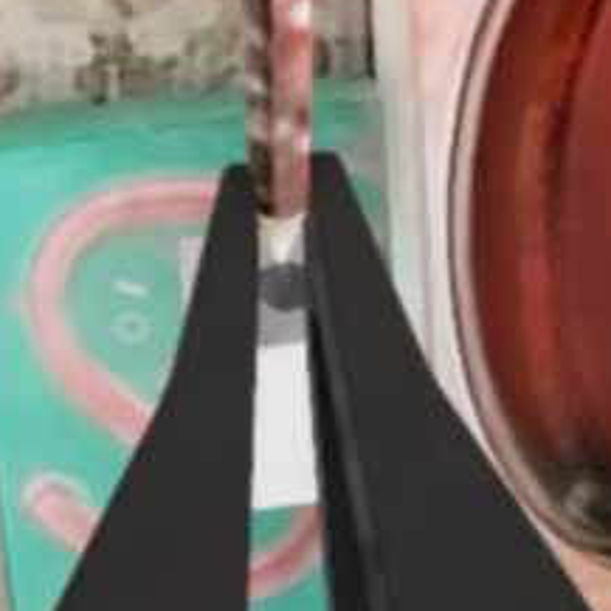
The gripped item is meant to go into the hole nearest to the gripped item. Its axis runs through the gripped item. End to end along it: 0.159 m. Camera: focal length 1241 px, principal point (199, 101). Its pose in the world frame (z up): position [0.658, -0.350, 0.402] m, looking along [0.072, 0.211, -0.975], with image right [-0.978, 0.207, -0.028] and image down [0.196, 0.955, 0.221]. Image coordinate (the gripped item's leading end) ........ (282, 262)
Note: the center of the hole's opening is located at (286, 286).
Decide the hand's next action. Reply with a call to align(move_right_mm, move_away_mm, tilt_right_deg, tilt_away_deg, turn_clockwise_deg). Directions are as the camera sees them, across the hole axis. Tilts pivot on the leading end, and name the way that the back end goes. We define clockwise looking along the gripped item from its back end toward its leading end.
align(0.6, 10.4, 1, 2, 0)
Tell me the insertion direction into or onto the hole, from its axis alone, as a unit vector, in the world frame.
[0.16, 0.86, -0.48]
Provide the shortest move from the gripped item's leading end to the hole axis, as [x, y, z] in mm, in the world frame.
[-2.0, -4.7, -9.0]
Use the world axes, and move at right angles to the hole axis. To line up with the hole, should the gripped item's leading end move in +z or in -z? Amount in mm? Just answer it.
-z, 9.0 mm
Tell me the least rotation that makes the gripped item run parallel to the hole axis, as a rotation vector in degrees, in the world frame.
[2, -1, -1]
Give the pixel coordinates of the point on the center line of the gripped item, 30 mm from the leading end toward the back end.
(278, 78)
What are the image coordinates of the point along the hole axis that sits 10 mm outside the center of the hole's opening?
(287, 236)
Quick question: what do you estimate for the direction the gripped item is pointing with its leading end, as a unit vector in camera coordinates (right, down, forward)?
[0.06, 0.72, 0.69]
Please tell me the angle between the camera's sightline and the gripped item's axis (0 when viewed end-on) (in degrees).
38.8°
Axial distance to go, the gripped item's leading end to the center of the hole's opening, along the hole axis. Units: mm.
16.8 mm
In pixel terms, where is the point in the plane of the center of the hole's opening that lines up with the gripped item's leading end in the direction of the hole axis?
(280, 348)
